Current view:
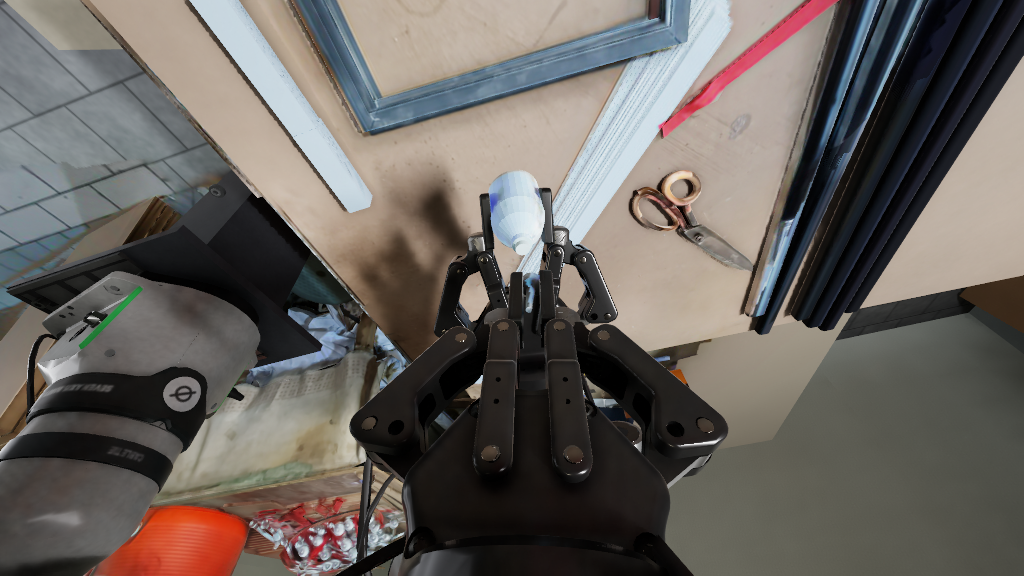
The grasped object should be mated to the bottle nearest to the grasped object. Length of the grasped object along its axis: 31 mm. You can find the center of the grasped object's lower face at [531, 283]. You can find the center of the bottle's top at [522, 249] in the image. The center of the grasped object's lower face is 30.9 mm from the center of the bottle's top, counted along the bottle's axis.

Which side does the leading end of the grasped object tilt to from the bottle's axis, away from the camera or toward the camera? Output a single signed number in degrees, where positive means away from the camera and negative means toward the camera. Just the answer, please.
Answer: 22
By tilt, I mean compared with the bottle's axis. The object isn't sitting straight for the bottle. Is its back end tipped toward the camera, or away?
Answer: Toward
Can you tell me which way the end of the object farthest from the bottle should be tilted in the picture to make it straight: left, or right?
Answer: Right
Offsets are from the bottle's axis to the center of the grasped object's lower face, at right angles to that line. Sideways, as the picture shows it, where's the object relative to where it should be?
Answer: Too far right
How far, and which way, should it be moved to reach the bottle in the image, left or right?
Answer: 1.6 mm left
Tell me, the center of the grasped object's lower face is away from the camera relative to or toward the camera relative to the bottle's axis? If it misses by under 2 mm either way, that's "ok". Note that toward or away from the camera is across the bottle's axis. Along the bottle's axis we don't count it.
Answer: ok
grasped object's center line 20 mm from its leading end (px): [529, 298]
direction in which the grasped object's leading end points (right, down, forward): [0.10, -0.40, 0.91]
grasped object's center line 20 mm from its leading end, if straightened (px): [535, 309]
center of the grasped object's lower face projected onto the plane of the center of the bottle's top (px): [525, 249]
